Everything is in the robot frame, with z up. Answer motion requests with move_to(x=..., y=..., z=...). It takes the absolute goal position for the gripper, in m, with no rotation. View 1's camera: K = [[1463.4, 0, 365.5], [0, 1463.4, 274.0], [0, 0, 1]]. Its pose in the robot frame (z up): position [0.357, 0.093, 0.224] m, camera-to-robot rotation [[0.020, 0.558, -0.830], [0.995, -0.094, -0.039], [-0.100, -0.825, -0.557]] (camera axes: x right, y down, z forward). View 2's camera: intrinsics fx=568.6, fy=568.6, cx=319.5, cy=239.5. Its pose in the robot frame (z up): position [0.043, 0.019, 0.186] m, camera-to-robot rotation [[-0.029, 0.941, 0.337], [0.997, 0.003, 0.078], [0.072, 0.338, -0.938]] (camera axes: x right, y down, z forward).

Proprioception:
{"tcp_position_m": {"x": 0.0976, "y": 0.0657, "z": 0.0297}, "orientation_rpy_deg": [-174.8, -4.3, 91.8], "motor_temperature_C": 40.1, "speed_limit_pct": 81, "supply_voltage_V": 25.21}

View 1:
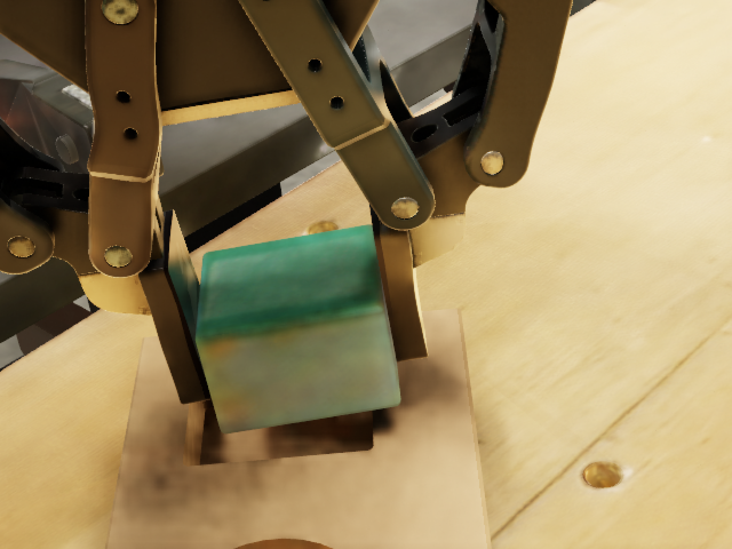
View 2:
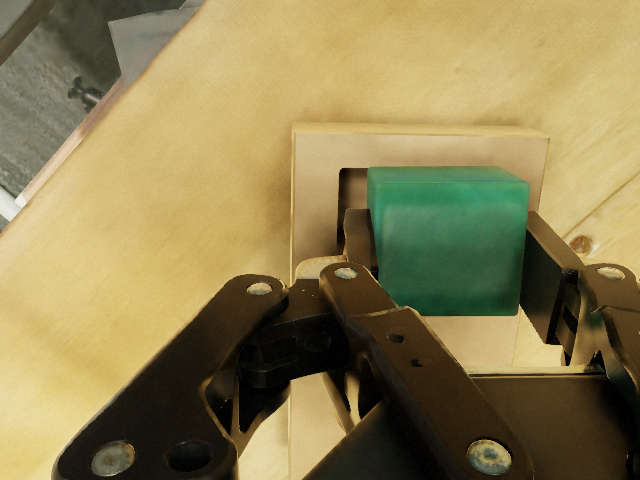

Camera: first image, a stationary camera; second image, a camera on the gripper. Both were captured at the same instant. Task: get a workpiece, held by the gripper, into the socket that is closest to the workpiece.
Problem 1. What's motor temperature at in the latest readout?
40.1 C
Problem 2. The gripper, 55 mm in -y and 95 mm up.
move_to(x=0.0976, y=0.0107, z=0.1247)
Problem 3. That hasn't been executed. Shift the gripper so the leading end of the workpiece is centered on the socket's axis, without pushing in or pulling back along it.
move_to(x=0.1005, y=0.0582, z=0.0297)
